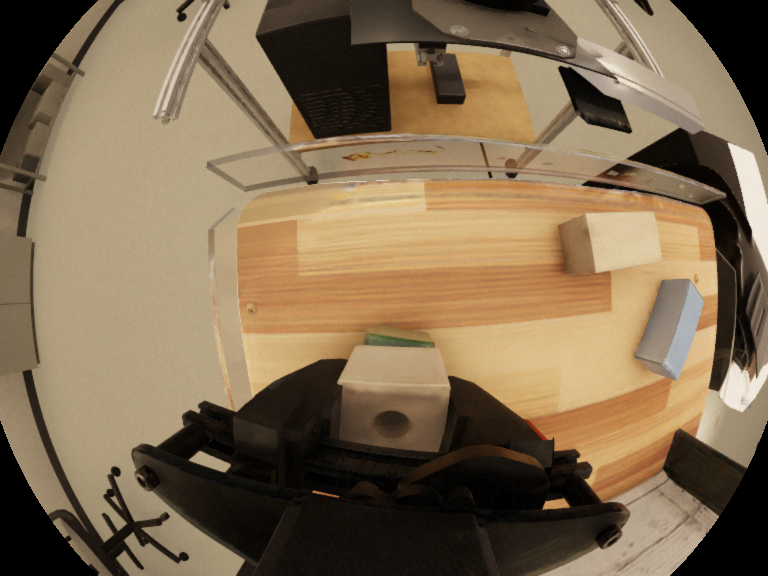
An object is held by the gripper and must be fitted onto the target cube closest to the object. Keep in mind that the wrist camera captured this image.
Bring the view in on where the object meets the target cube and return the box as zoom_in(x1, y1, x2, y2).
zoom_in(310, 280, 470, 440)
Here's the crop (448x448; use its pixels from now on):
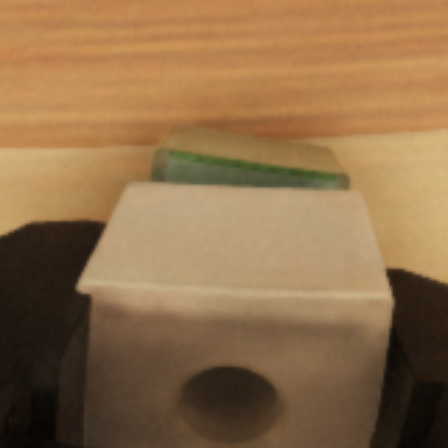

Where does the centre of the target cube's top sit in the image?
[238, 258]

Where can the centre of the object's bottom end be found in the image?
[240, 284]

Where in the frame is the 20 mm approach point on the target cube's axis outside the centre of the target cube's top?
[235, 306]

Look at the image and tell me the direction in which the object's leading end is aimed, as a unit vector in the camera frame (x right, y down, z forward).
[0.08, -0.16, 0.98]

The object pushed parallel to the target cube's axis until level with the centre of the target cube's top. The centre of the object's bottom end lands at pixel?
[241, 259]

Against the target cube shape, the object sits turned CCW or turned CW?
CCW

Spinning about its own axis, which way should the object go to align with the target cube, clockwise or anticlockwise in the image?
It should go clockwise.

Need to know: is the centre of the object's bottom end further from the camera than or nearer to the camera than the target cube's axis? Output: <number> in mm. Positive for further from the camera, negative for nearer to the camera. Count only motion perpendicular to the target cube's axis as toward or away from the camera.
0

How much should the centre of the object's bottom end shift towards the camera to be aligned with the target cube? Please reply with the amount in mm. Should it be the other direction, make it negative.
0

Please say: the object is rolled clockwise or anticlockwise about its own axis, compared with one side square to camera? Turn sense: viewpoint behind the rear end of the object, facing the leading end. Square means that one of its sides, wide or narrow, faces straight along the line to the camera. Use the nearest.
anticlockwise

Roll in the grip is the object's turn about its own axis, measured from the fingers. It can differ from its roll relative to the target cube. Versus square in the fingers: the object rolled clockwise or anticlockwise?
anticlockwise

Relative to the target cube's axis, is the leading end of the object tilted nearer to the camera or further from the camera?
nearer

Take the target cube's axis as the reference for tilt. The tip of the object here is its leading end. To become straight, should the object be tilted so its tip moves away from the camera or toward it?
It should be tilted so its tip moves away from the camera.
